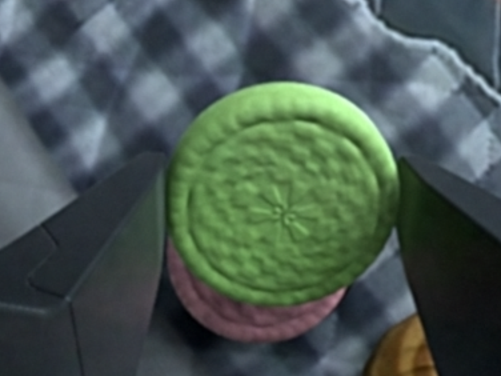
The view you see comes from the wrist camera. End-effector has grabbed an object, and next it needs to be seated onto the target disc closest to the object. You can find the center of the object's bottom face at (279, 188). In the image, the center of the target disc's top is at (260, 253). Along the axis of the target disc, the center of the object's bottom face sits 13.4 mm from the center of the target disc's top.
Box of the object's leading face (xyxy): [167, 80, 388, 281]
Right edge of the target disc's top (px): (353, 252)
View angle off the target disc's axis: 5.7 degrees
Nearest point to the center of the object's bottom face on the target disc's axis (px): (260, 260)
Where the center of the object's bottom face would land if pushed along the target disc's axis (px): (277, 189)
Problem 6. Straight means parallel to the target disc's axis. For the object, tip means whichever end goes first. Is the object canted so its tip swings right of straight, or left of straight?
Left
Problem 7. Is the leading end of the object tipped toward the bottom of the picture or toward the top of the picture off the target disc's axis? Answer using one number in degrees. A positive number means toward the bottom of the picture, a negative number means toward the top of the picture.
-25.9
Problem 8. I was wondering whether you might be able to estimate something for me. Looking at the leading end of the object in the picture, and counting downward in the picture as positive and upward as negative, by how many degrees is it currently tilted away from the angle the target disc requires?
-25.9°
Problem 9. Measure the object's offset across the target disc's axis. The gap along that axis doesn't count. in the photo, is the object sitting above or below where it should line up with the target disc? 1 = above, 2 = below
1
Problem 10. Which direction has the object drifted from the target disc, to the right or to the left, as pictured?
It has drifted to the right.
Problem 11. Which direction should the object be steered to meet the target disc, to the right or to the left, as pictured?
It should be steered to the left.
